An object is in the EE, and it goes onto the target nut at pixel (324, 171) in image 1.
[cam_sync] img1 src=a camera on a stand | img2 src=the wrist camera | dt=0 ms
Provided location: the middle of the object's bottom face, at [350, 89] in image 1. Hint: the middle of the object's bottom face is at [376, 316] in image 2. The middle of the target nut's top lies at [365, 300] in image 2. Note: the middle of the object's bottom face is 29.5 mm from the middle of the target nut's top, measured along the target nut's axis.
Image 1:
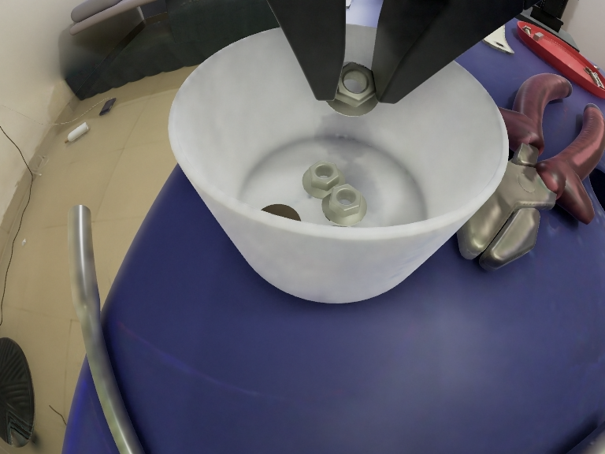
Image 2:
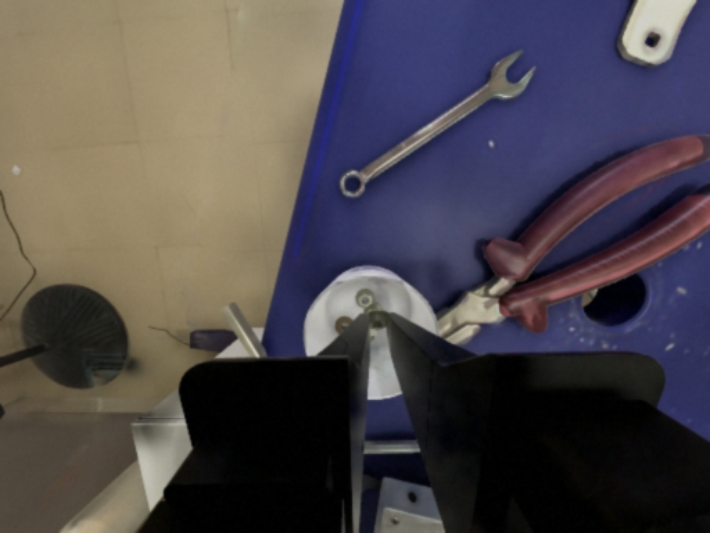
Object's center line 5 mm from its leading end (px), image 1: [355, 81]
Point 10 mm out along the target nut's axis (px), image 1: [325, 148]
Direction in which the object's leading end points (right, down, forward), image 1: [-0.02, -0.15, 0.99]
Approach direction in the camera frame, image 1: [0.04, 0.47, 0.88]
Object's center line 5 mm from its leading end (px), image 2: [377, 325]
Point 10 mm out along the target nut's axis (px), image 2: [365, 305]
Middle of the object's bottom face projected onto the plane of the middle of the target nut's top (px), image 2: [374, 299]
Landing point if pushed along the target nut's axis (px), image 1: [342, 168]

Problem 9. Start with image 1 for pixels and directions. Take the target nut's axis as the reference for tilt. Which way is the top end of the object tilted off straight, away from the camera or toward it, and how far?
Toward the camera, 36 degrees

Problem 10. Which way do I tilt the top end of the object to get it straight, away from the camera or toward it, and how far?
Away from the camera, 36 degrees

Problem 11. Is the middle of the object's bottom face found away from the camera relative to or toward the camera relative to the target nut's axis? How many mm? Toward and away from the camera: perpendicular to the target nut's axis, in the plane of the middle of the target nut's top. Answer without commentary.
Away, 1.9 mm

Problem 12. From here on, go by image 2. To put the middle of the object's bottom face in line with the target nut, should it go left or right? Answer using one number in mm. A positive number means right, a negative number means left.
-5.9

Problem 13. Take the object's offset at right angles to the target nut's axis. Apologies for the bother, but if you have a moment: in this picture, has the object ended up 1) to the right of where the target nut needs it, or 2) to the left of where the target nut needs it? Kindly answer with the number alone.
1
